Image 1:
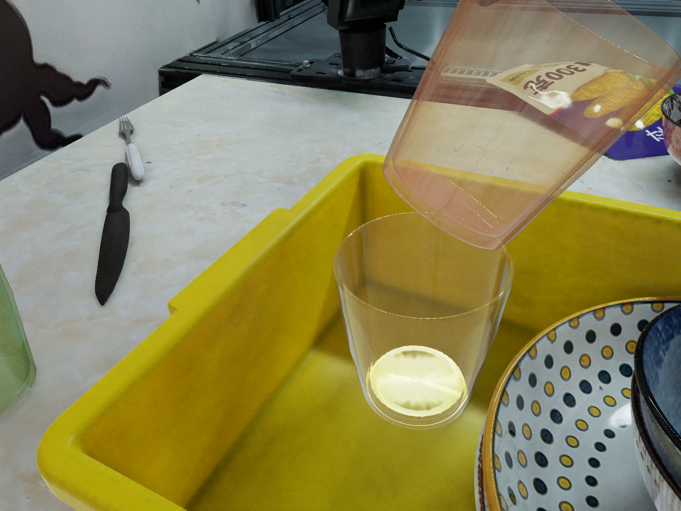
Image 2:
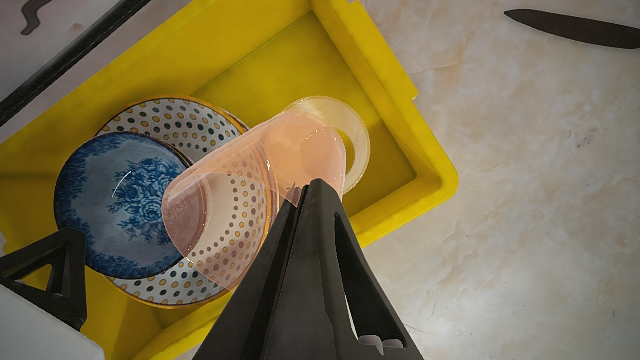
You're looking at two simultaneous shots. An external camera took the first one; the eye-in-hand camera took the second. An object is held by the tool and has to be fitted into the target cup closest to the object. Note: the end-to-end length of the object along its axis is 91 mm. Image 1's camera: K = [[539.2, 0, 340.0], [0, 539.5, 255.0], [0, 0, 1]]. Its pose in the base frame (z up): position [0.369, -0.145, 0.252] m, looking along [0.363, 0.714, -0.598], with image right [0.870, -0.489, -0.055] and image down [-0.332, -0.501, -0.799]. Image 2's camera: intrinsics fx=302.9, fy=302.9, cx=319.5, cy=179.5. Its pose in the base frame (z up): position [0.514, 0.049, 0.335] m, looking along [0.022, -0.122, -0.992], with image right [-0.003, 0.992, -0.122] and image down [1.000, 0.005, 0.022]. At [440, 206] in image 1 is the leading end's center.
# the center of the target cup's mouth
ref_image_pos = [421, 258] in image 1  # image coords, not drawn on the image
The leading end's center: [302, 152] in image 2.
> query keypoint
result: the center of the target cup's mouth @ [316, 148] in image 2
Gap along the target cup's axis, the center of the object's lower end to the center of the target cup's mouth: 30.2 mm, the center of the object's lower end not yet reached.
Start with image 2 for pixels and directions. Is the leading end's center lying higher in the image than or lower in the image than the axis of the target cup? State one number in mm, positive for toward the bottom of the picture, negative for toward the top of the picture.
5

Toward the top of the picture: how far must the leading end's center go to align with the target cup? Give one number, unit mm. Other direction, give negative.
5

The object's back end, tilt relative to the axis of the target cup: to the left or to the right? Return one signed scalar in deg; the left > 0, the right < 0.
9

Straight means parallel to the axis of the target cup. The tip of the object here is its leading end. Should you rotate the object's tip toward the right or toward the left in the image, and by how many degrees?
Toward the left, 9°

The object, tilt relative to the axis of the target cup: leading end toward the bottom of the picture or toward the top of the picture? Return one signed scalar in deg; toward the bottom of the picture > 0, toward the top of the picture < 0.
-32

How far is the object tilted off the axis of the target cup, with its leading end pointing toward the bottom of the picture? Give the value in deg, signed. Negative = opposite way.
-32
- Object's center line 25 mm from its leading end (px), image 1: [475, 158]
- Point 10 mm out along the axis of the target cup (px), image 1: [422, 241]
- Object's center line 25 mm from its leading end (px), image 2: [290, 171]
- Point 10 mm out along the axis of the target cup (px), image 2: [314, 147]
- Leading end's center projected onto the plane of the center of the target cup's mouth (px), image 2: [309, 154]
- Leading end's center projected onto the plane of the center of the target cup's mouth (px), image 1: [437, 261]

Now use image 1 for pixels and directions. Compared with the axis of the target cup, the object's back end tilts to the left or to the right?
Right

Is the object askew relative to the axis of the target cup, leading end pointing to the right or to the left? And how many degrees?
31 degrees left
